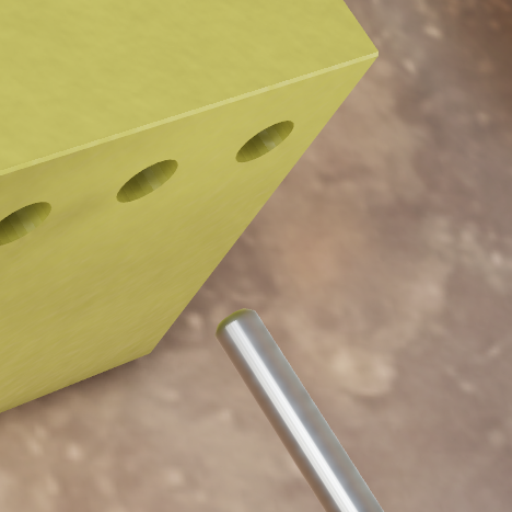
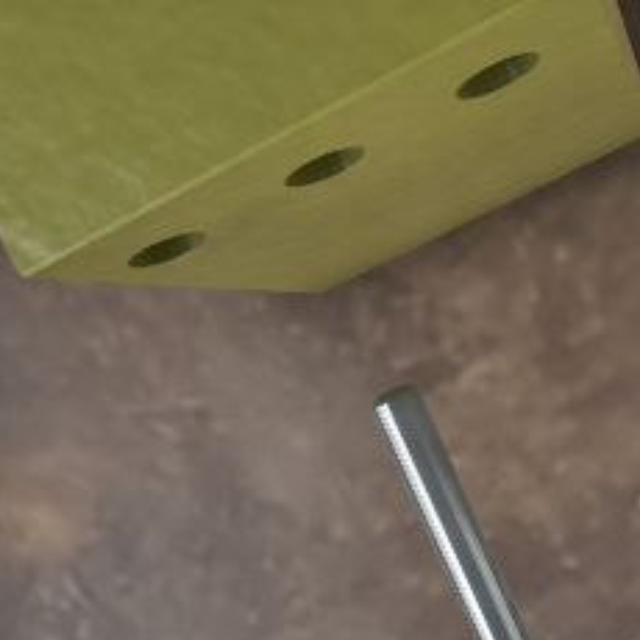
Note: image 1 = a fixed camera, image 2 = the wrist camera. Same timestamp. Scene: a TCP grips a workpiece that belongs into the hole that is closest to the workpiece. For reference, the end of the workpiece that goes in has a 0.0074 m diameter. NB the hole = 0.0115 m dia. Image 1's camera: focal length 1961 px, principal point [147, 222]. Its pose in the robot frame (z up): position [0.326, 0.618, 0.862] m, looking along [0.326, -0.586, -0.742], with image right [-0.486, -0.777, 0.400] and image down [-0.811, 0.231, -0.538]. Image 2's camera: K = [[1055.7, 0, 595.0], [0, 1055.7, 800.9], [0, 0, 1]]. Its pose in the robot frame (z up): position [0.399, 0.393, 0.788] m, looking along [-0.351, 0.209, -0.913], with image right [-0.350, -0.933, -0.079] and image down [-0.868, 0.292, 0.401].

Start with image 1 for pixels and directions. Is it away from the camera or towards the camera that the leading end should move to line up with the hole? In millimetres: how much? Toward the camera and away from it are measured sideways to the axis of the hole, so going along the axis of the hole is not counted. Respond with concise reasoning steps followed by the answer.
Image 1: leading end at [231, 318], hole at [147, 181]
Image 2: leading end at [391, 390], hole at [325, 167]
Let g be the gap along the axis, d the offset away from image 1's camera, and s the offset to the right in image 1
s ≈ -0.3 mm
In image 1 it looks 24.9 mm out along the axis: 0.94 g + 0.33 d = 24.9
In image 2 it looks -3.8 mm across the axis (right is positive): 0.79 d + 0.61 s = -3.8
Solving: g = 28.1 mm, d = -4.6 mm
Final answer: Away, 4.6 mm
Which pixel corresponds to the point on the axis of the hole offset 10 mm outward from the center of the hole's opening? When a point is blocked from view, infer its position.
[178, 231]
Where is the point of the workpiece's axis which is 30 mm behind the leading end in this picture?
[336, 482]
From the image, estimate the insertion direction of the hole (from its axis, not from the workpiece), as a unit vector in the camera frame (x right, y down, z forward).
[-0.50, -0.81, 0.31]
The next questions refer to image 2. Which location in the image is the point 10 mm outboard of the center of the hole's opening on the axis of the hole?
[359, 246]
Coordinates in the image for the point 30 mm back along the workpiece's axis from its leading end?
[482, 591]
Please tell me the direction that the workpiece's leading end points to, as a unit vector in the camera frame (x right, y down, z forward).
[-0.38, -0.86, -0.35]
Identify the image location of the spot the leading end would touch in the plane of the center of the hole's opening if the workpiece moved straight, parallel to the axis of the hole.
[295, 174]
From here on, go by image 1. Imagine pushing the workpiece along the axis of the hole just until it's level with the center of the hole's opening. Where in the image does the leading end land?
[140, 174]
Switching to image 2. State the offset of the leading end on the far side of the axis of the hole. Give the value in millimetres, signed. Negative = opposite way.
-2.5
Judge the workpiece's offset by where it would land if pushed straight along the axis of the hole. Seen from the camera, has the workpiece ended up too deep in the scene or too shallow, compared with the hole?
Too shallow
